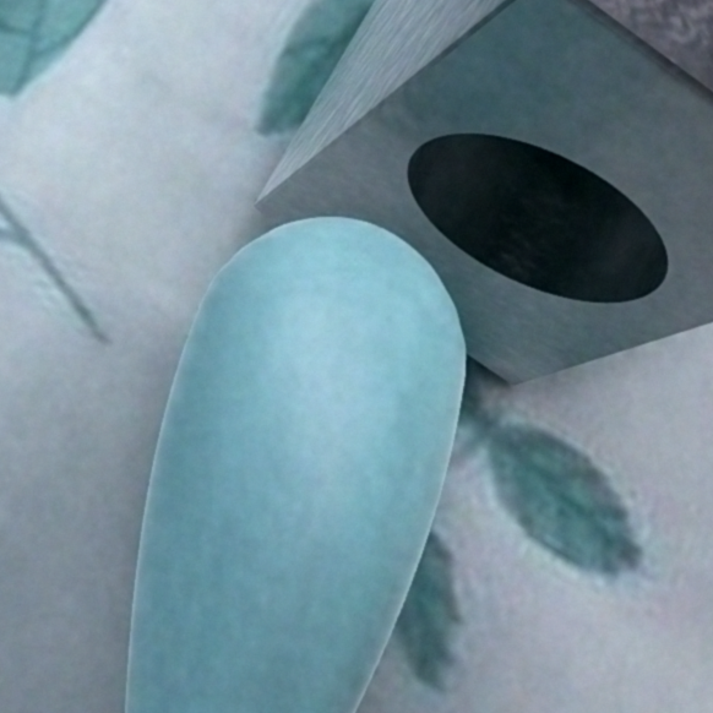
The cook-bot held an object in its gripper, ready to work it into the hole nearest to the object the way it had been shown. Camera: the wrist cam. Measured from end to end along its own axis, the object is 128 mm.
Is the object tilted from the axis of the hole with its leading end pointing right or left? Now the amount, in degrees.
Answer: 11° left

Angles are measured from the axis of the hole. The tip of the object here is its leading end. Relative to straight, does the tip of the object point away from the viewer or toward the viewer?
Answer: toward

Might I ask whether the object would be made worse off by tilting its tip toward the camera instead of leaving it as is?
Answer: Yes

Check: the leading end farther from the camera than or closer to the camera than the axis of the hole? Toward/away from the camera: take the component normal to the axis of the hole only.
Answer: Farther

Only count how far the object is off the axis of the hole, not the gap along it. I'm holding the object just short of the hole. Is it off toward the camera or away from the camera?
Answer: It's off away from the camera.

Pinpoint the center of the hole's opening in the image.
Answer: (533, 222)

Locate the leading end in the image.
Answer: (362, 230)

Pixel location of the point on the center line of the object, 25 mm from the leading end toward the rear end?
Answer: (307, 429)

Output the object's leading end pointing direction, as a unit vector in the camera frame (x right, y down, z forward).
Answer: [0.27, -0.84, 0.47]

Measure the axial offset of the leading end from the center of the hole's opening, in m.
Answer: 0.0094

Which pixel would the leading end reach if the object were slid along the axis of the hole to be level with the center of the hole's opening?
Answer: (394, 170)
